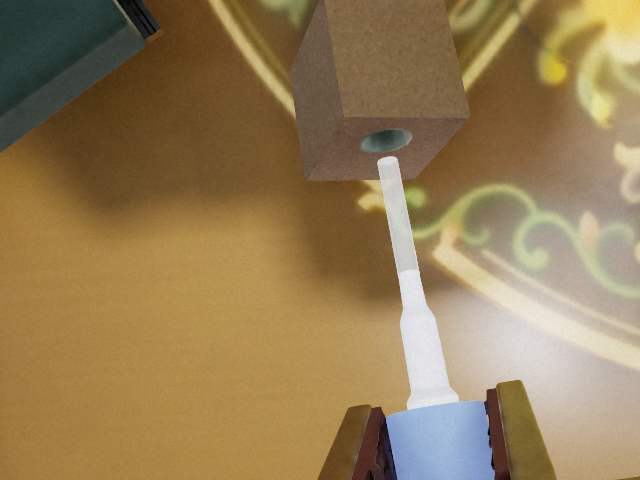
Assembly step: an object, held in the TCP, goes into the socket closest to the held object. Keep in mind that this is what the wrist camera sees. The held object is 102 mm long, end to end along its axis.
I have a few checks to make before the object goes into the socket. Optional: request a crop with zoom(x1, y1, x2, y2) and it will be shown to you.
zoom(280, 60, 490, 270)
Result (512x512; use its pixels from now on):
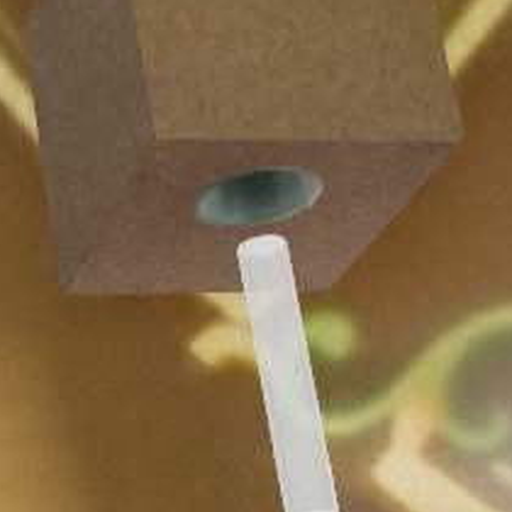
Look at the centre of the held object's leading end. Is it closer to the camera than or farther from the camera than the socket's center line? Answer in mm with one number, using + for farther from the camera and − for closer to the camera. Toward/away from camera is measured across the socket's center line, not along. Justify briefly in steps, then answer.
Leading end at (261, 246), socket at (257, 197)
Gap along the axis ≈ 2.9 mm
Pushed straight in, it lands at (256, 219)
Its miss has a component of 20.9 px farther from the camera
Scale that way ≈ 4.49 px/mm
Offset = 20.9 / 4.49 = 4.7 mm
Answer: 4.7
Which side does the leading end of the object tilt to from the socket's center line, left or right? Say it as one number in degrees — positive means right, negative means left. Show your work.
Leading end at (261, 246)
20 mm back along its center line: (299, 444)
If it were straight, that would be at (298, 443)
The difference has a component of 1.0 px right
At about 11.0 px/mm, that's 1.0 / 11.0 = 0.1 mm
Its tail end leans asin(0.1 / 20) = 0° that way
Answer: 0
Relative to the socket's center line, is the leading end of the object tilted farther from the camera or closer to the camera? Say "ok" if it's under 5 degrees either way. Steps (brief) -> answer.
If it were straight, the object would be seen about 66° from end-on
It's seen about 67° from end-on
Its tail end leans 67 - 66 = 1° farther from the camera, so its leading end points closer to the camera
Answer: ok
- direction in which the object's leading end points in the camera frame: [-0.14, -0.94, 0.31]
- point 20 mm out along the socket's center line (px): (294, 397)
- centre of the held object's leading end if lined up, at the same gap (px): (262, 225)
